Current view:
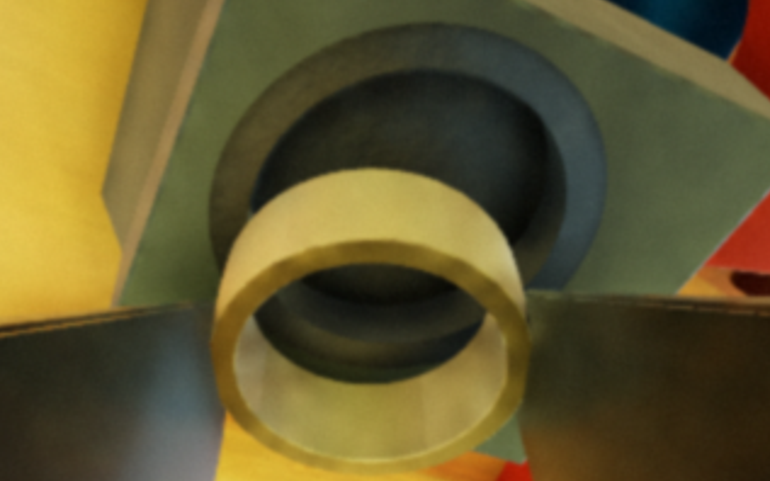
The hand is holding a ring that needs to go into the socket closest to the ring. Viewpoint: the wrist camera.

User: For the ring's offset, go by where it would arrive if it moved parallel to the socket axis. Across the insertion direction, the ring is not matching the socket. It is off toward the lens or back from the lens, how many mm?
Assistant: Back from the lens, 8.3 mm.
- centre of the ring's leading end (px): [368, 297]
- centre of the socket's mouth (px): [407, 224]
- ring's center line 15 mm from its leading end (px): [369, 373]
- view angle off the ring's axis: 38°
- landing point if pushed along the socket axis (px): [366, 284]
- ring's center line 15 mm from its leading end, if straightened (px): [381, 373]
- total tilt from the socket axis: 6°
